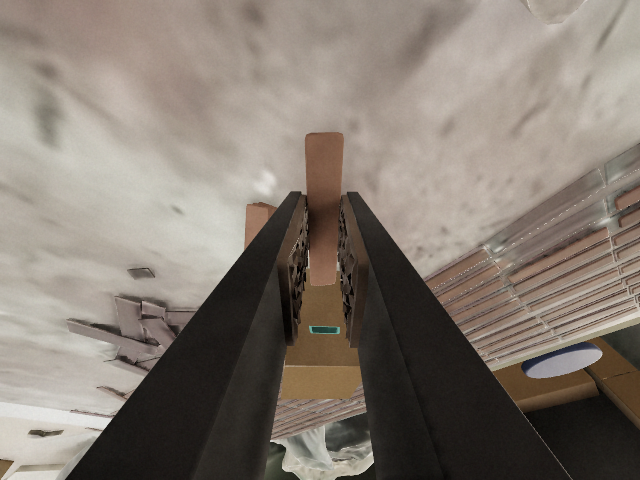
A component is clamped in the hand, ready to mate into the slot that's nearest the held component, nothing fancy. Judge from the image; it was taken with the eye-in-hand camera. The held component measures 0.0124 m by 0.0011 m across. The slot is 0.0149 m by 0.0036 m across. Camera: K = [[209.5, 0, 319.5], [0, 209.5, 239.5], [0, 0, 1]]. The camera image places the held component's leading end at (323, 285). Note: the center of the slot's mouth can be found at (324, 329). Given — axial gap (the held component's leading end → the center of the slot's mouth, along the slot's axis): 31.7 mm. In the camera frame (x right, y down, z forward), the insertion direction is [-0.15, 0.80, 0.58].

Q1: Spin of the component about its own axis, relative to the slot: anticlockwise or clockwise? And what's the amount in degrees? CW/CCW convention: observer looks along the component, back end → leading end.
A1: anticlockwise, 4 deg
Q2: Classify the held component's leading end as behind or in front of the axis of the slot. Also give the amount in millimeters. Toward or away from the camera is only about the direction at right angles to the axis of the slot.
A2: behind, 2 mm
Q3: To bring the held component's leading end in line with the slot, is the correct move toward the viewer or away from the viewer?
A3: toward
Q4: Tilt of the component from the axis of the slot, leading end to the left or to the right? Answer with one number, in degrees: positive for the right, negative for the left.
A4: 9
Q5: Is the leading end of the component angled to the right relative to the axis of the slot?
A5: yes
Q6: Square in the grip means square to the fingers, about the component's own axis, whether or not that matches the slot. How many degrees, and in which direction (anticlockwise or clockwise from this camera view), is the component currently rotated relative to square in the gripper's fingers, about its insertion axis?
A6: 9°, anticlockwise
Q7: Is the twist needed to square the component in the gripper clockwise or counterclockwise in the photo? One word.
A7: clockwise
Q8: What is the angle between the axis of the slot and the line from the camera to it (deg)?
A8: 32 deg
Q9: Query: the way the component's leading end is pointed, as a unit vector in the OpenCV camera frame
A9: [0.00, 0.83, 0.56]
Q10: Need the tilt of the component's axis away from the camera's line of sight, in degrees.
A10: 44 deg
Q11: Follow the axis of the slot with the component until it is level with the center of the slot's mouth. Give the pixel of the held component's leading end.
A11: (314, 322)
